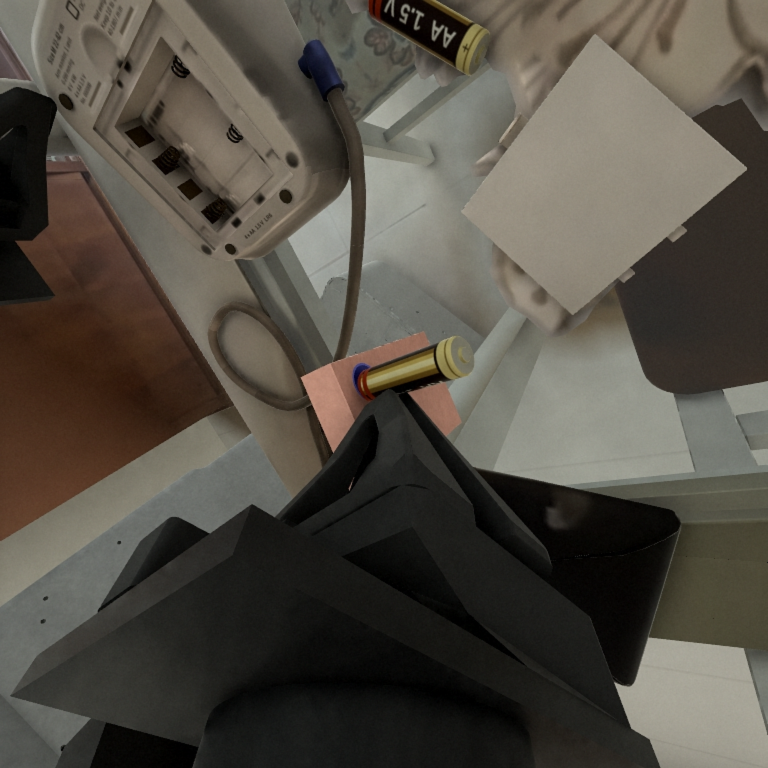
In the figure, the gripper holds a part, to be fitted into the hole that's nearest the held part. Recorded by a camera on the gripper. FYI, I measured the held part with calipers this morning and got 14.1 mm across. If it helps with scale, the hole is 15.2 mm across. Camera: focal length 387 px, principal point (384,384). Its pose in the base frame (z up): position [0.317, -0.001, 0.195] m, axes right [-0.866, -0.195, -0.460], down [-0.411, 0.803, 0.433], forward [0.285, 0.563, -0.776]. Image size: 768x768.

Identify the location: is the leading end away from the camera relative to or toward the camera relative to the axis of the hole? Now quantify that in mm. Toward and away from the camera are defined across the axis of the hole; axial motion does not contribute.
Toward, 3.2 mm
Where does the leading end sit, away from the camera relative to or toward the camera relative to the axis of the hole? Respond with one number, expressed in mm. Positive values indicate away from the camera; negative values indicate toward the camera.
-3.2
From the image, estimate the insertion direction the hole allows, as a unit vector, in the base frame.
[0.70, 0.71, 0.00]
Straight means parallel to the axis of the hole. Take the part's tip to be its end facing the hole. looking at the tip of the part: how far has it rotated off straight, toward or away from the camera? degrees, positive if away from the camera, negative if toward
+8°
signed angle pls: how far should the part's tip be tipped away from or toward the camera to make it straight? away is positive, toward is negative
-8°
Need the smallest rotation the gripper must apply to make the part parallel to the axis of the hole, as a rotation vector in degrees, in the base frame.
[6, -6, 0]
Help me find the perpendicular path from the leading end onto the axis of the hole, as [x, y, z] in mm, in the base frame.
[1.0, -1.0, -3.6]
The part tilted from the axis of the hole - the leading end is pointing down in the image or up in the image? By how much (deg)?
Up, 2°
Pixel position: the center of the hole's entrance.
(366,381)
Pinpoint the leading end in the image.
(369,386)
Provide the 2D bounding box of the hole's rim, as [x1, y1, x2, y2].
[354, 365, 378, 398]
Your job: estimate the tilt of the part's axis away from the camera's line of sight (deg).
43°
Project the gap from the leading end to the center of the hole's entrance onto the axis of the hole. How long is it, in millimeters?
3.2 mm
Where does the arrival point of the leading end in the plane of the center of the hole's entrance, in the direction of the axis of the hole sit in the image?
(364,388)
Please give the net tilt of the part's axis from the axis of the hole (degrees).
8°
